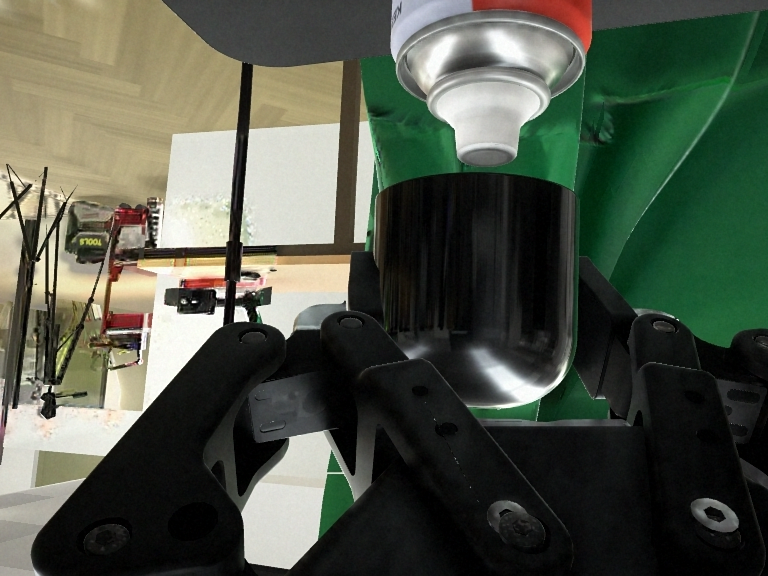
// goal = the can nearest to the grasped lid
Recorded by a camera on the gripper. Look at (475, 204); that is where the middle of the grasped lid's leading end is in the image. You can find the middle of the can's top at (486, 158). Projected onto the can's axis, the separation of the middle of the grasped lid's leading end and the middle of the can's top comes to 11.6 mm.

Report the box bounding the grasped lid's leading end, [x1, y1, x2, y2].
[375, 171, 579, 229]
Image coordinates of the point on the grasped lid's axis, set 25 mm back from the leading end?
(472, 297)
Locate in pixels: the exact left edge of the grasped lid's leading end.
(376, 204)
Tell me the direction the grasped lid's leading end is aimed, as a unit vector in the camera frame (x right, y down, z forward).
[0.05, -0.99, 0.15]
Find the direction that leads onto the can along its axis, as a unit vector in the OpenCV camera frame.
[0.04, -0.99, 0.15]
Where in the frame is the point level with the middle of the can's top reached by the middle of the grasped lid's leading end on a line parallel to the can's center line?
(475, 163)
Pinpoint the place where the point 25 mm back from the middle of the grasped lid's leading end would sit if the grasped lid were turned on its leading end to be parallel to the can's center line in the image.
(473, 297)
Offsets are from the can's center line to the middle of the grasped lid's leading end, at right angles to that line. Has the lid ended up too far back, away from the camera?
Yes
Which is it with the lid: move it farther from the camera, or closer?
Move it closer to the camera, 4 mm.
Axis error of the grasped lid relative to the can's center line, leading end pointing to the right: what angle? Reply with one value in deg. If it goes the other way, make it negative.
0
